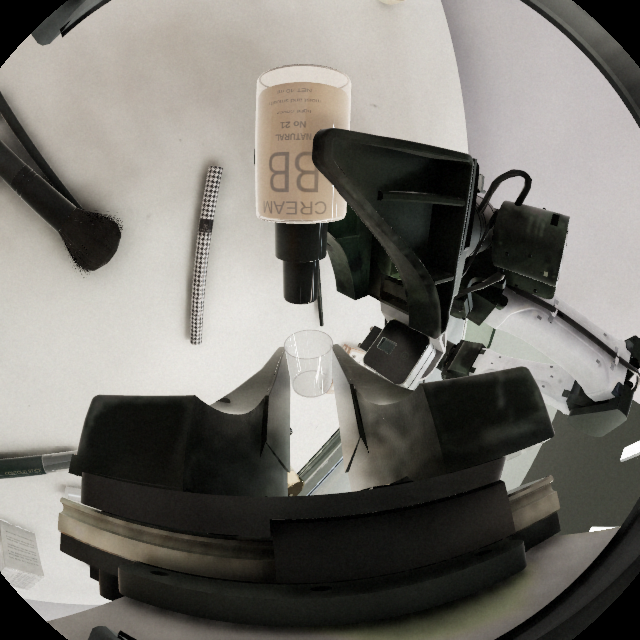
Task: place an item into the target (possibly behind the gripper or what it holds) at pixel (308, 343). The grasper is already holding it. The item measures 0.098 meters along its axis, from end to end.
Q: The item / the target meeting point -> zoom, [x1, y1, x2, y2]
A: [170, 200, 390, 420]
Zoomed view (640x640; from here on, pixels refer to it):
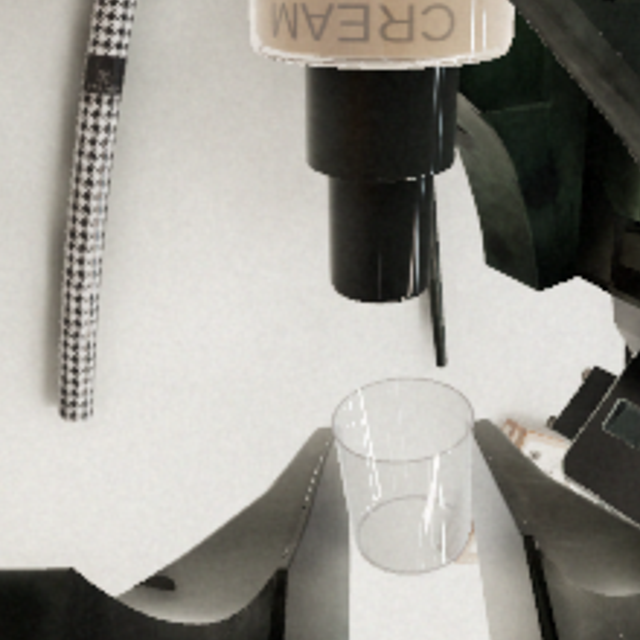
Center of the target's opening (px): [402, 416]
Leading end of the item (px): [380, 285]
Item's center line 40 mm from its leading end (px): [381, 32]
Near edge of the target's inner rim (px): [406, 460]
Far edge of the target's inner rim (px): [398, 378]
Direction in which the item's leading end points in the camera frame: [-0.03, 0.87, 0.49]
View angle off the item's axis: 65°
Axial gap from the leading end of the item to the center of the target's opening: 16.6 mm
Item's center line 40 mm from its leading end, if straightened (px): [360, 35]
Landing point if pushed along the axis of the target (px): [387, 372]
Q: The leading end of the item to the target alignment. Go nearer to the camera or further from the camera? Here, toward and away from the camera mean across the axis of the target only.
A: Nearer
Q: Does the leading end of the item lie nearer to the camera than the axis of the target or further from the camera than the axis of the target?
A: Further
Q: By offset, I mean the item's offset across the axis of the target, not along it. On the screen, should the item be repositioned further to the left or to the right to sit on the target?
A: It should be repositioned further to the right.
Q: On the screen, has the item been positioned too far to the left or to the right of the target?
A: It has been positioned too far to the left.
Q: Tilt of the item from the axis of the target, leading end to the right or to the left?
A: Left
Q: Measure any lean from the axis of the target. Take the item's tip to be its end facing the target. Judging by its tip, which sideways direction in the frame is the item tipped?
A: Left
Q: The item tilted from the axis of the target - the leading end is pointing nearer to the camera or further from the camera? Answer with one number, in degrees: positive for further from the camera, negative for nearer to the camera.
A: -2
